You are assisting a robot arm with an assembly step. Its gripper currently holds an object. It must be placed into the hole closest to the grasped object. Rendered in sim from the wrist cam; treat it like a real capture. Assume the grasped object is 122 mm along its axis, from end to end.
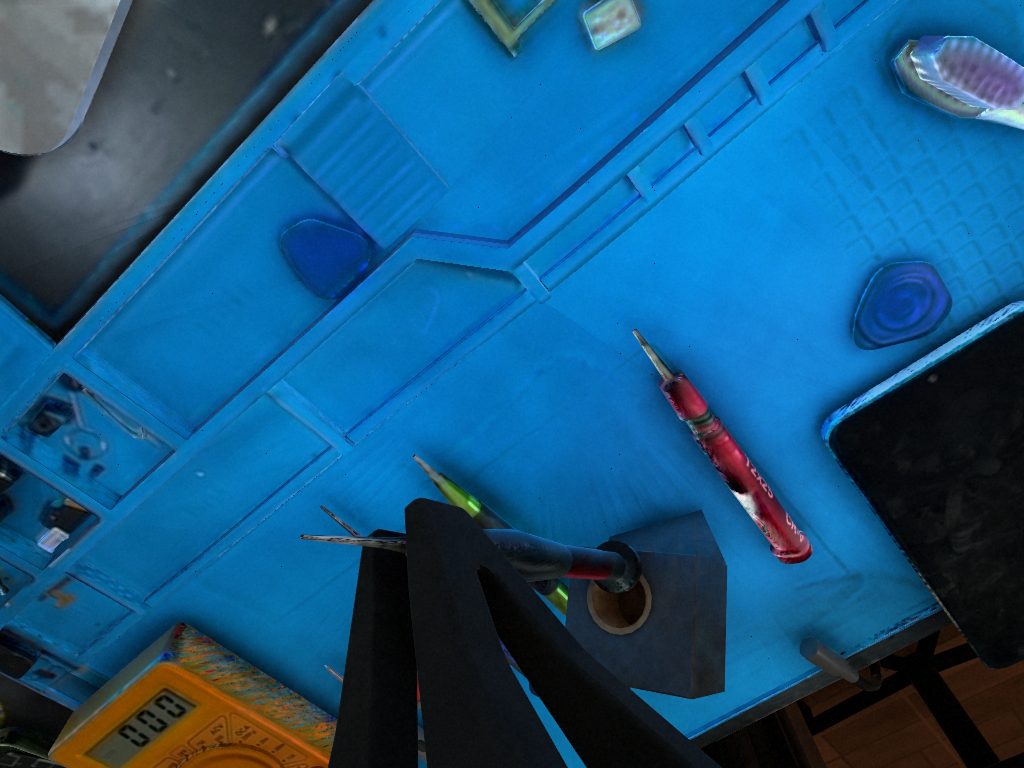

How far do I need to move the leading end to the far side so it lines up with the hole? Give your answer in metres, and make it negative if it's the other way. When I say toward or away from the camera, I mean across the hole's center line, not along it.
0.0001

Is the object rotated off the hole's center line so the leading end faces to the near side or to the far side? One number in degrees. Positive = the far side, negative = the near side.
1

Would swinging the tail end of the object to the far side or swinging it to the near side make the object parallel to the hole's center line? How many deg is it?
Far side, 1 degree

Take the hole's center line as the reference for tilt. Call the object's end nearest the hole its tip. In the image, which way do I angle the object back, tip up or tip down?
Tip down

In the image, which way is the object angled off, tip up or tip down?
Tip up

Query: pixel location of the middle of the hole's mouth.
[618, 597]

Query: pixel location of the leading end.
[619, 566]

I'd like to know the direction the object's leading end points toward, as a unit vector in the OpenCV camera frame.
[0.50, 0.26, 0.83]

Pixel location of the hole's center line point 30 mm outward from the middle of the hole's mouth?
[574, 591]

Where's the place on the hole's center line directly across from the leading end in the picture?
[614, 597]

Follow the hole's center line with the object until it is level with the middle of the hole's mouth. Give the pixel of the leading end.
[623, 567]
